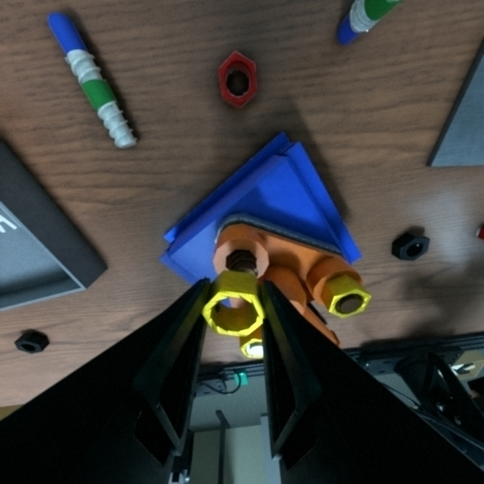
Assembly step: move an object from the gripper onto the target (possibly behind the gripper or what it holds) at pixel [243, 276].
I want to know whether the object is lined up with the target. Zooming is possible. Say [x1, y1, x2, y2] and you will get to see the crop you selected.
[180, 230, 280, 330]
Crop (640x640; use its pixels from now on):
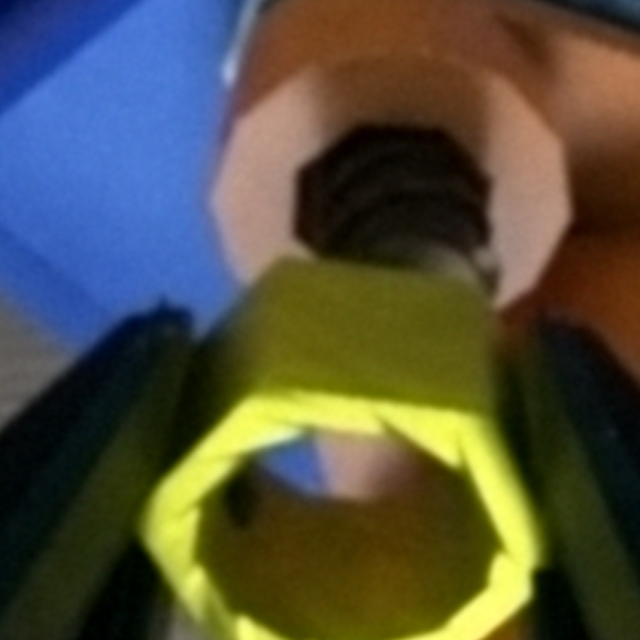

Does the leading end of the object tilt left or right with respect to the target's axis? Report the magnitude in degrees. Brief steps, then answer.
Leading end at [355, 400]
10 mm back along its center line: [350, 486]
If it were straight, that would be at [357, 492]
The difference has a component of 6.6 px left
At about 12.32 px/mm, that's 6.6 / 12.32 = 0.5 mm
Its tail end leans asin(0.5 / 10) = 3° that way, so its leading end points right
=> Right, 3°

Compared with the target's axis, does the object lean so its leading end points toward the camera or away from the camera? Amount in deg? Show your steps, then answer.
If it were straight, the object would be seen about 45° from end-on
It's seen about 42° from end-on
Its tail end leans 45 - 42 = 3° toward the camera, so its leading end points away from the camera
=> Away, 3°

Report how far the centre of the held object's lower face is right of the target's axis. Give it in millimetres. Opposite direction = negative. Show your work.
Leading end at [355, 400], target at [407, 299]
Gap along the axis ≈ 16.5 mm
Pushed straight on, it lands at [353, 281]
Its miss has a component of 52.3 px left
Scale that way ≈ 9.68 px/mm
Offset = 52.3 / 9.68 = 5.4 mm
=> -5.4

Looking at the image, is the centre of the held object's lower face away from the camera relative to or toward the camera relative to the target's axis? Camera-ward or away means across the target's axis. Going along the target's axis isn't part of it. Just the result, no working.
Toward
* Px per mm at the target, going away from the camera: 7.5
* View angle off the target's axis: 41°
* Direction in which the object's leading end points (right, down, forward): [0.01, -0.42, 0.91]
